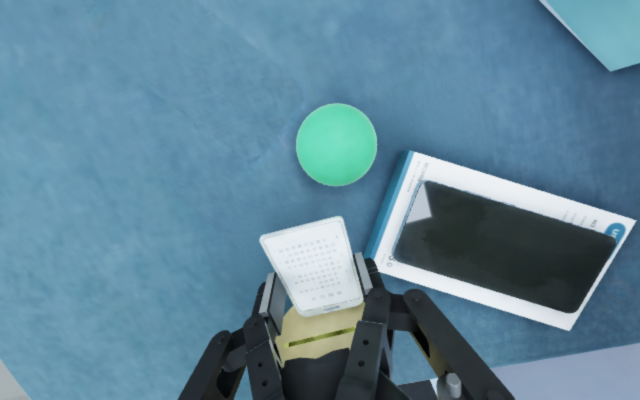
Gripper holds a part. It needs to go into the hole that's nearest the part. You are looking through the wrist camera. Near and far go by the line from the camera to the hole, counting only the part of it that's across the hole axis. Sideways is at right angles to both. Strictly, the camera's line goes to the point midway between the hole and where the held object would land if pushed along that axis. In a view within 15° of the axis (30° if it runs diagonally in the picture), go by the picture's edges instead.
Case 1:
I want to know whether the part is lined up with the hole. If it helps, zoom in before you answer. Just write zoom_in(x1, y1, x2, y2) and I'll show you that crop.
zoom_in(250, 180, 440, 370)
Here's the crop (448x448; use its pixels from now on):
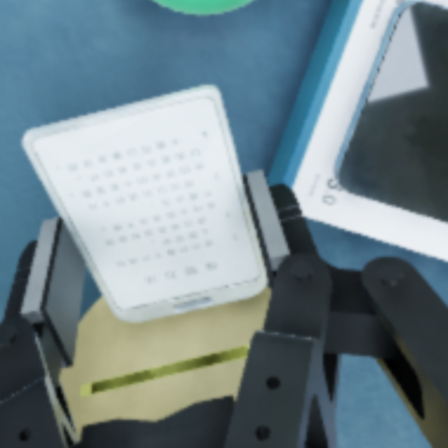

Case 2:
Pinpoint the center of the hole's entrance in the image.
(170, 369)

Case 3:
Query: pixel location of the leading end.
(194, 307)

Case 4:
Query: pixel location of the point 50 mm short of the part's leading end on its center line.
(159, 217)

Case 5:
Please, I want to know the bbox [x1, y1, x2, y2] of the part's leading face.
[132, 289, 258, 324]

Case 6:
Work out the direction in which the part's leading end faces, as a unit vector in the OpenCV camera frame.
[0.25, 0.81, 0.54]

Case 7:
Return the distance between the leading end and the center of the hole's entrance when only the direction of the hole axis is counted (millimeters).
2.3 mm

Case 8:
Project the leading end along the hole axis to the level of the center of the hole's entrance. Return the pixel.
(196, 310)

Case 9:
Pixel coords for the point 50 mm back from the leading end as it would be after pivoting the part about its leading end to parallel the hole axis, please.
(148, 216)

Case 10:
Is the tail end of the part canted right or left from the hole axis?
right

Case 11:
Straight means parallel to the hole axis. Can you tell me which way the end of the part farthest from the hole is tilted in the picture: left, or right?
Right

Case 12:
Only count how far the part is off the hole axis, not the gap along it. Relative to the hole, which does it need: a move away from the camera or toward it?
toward

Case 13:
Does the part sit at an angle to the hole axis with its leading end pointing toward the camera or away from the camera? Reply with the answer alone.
away

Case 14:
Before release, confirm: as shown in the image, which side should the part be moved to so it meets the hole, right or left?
Left

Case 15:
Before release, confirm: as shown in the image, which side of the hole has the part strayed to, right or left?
Right

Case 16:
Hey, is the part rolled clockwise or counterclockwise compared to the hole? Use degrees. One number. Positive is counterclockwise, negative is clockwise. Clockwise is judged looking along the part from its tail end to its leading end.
1
